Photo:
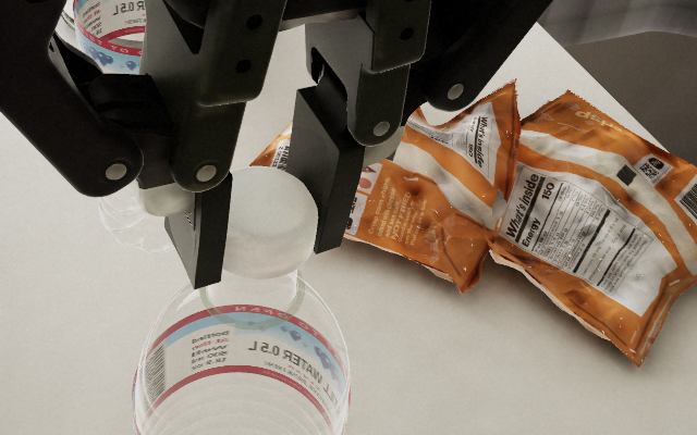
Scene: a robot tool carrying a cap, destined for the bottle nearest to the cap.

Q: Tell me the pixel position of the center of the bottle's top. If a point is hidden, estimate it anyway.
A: (254,260)

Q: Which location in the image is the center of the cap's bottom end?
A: (257,235)

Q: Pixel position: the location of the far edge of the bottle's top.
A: (256,227)

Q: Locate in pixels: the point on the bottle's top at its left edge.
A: (209,257)

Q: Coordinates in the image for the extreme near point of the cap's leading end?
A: (254,280)

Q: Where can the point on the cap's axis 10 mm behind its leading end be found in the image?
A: (261,208)

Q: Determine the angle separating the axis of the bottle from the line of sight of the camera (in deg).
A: 41°

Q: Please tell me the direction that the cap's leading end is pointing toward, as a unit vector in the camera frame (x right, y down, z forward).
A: [-0.15, 0.66, 0.74]

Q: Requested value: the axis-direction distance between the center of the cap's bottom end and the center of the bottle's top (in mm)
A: 7.7 mm

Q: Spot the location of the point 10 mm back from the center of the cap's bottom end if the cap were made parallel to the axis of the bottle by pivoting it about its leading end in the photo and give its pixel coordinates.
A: (259,206)

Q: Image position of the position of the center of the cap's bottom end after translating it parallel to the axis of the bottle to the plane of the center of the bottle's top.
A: (256,255)

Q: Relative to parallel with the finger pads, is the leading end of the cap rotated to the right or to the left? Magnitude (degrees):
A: 0°

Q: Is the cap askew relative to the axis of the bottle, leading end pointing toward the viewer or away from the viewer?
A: away

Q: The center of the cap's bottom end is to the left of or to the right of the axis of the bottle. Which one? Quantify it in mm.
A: right, 0.4 mm

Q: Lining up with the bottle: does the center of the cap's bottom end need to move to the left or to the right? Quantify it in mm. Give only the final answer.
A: left, 0.4 mm

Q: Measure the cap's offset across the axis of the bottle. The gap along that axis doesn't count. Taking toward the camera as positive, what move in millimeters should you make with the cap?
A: 1.6 mm

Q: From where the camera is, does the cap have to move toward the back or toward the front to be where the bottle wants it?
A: front

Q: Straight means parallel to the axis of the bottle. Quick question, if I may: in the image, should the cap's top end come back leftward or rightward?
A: It should come back 2° leftward.

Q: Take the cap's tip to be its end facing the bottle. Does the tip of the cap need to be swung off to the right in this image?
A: Yes.

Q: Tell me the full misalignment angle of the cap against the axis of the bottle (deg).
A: 3°
